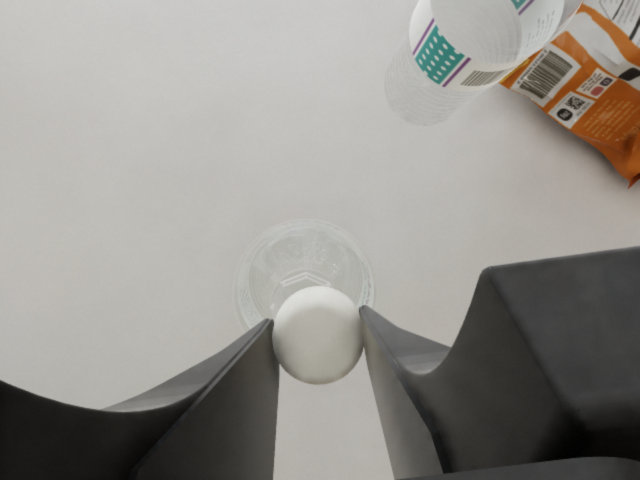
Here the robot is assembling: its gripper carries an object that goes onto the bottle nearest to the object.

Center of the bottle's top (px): (305, 309)
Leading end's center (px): (318, 329)
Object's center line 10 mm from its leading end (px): (318, 339)
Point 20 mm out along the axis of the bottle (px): (305, 321)
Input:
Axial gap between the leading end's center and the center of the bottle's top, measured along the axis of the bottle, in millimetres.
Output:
Can't tell exactly from nearly end-on: about 0 to 15 mm. A side view would settle it.
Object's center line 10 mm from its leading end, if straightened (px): (319, 337)
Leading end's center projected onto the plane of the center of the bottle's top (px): (318, 327)
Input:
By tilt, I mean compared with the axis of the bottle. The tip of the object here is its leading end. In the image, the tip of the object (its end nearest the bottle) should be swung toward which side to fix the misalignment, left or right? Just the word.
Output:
left
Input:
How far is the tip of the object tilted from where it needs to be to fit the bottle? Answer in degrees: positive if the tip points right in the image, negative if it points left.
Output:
+2°
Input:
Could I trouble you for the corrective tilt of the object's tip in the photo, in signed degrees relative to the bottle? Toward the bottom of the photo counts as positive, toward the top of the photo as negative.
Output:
+5°
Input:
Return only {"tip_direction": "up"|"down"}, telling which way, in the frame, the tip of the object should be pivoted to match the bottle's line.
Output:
{"tip_direction": "down"}
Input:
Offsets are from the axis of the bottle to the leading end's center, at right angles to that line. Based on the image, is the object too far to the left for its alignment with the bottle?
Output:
No
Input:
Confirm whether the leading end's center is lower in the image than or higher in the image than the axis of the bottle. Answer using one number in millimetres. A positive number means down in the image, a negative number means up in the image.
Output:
5.9
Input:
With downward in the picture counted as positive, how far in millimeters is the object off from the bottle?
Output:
+5.9 mm
